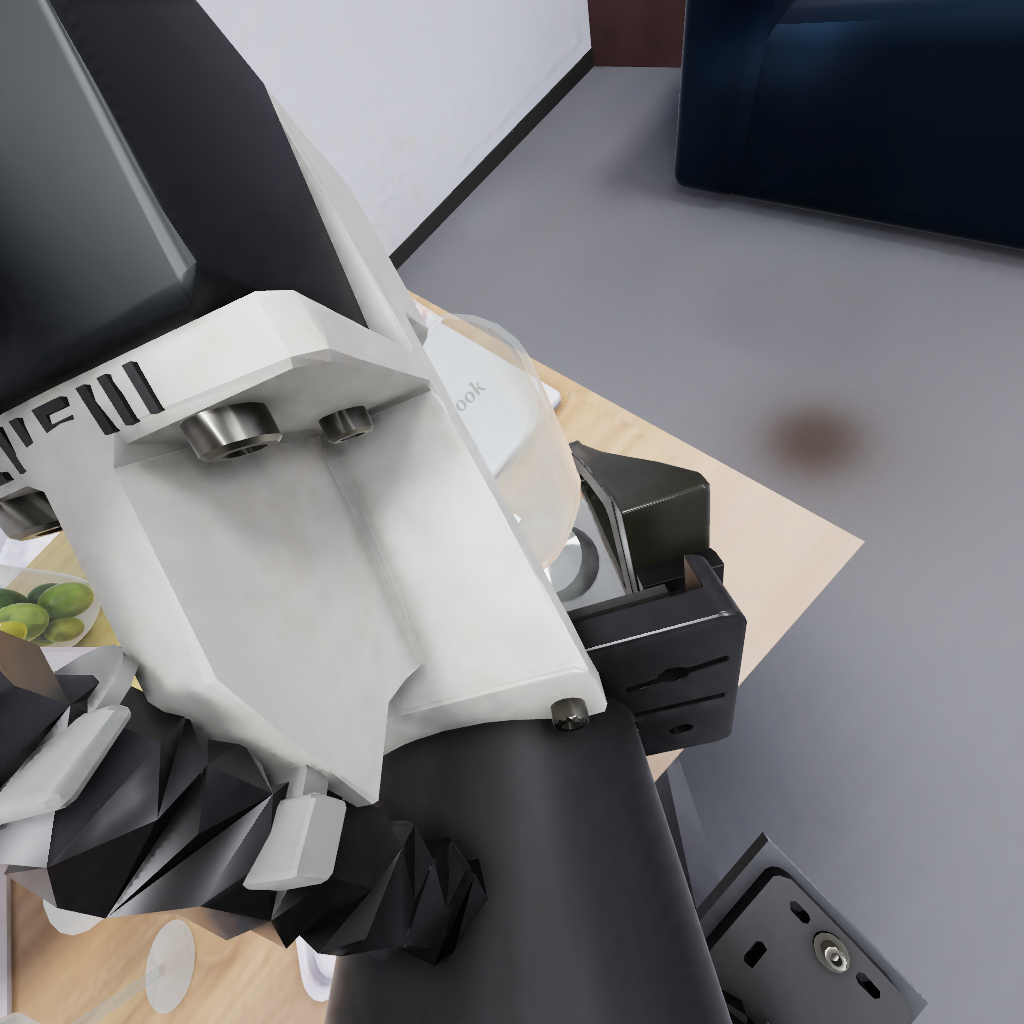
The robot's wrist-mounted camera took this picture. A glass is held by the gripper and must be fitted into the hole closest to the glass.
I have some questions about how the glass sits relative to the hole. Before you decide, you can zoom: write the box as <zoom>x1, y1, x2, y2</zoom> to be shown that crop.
<zoom>480, 490, 640, 650</zoom>
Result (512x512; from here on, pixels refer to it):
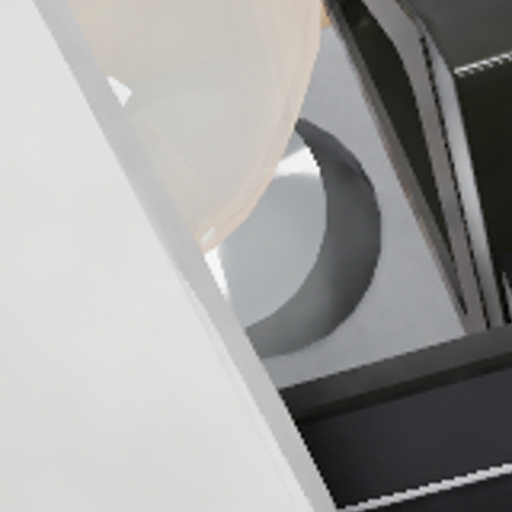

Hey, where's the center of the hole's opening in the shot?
(254, 230)

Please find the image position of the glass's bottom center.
(201, 209)

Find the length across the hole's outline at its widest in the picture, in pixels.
251

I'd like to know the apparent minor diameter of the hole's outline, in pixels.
243

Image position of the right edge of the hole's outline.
(382, 221)

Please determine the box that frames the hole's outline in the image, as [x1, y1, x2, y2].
[134, 112, 381, 358]

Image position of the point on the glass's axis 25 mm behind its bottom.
(182, 189)

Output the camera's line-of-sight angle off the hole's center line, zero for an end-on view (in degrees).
16.7

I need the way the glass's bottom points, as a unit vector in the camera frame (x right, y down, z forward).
[0.24, 0.30, 0.92]

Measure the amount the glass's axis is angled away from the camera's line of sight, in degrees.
14.1

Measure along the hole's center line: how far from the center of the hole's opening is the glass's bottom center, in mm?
Can't tell exactly at this size: probably 0 to 23 mm. A closer look would help.

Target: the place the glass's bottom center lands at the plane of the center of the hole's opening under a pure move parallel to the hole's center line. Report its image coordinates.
(212, 220)

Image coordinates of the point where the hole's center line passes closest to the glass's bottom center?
(243, 219)

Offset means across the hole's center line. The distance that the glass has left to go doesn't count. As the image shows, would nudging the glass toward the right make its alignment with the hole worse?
No

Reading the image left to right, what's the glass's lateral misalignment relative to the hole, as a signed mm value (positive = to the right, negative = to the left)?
-10.4 mm

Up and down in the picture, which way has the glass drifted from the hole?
Up

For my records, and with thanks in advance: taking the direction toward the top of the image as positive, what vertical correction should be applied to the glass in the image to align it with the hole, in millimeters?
-3.3 mm

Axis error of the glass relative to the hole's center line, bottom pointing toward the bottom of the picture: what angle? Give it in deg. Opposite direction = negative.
-2.8

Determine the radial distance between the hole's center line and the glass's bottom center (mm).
10.9
